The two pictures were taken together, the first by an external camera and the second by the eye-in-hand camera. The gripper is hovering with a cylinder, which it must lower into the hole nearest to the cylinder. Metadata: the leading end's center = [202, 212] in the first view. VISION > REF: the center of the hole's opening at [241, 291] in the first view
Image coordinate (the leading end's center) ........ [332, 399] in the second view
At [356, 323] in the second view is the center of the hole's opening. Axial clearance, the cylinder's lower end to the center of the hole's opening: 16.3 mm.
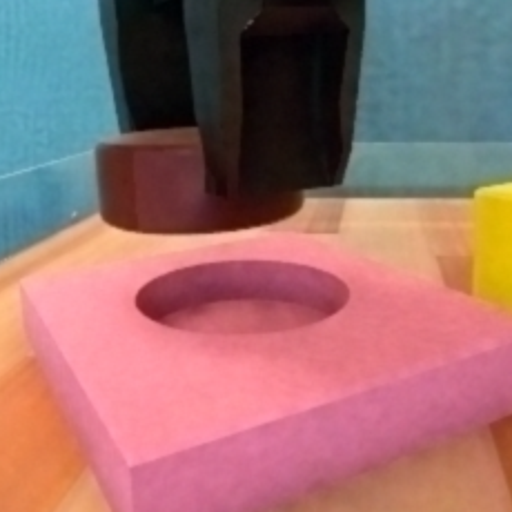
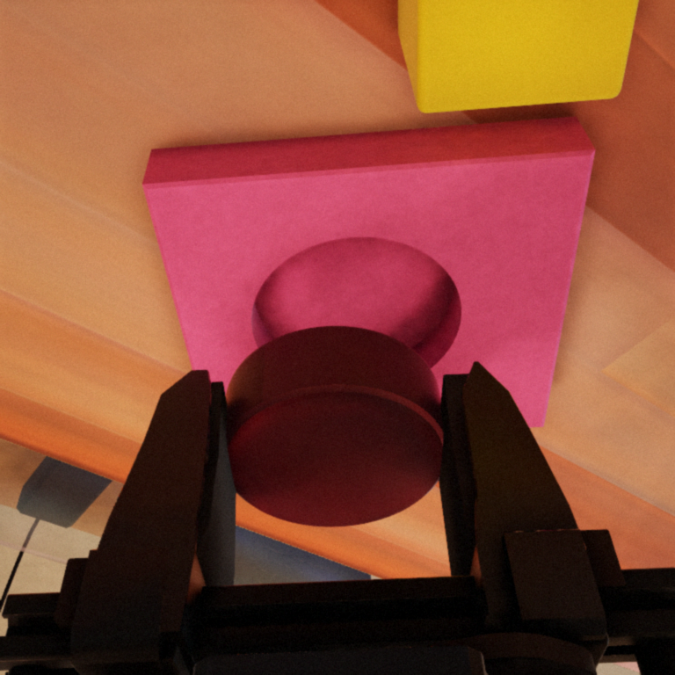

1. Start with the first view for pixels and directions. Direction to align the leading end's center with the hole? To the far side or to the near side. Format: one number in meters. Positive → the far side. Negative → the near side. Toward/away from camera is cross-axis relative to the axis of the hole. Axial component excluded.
-0.003
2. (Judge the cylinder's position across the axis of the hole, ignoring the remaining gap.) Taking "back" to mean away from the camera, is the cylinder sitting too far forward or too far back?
too far back
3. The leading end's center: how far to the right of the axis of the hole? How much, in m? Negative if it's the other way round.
-0.007
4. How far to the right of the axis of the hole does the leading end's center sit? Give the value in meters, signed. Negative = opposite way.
-0.007
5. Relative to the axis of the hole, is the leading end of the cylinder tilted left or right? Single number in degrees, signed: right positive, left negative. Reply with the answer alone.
+1
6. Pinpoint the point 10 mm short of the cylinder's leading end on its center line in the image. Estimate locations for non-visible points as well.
[199, 165]
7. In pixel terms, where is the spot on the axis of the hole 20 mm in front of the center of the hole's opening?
[237, 196]
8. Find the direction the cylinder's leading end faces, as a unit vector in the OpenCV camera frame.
[0.06, 0.99, 0.14]
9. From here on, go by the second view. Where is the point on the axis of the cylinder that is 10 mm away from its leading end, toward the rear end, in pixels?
[334, 438]
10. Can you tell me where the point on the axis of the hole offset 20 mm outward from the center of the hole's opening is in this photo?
[363, 392]
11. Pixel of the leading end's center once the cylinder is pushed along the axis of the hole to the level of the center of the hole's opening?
[329, 343]
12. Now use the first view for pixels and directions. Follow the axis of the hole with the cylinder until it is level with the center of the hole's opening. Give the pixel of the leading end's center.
[206, 287]
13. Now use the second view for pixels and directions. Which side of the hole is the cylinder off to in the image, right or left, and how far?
Left, 6 mm
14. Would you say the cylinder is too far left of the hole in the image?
Yes
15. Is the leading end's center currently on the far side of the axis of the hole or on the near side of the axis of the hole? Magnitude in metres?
0.005 m to the far side
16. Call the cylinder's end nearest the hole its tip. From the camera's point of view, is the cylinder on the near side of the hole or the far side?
The far side.
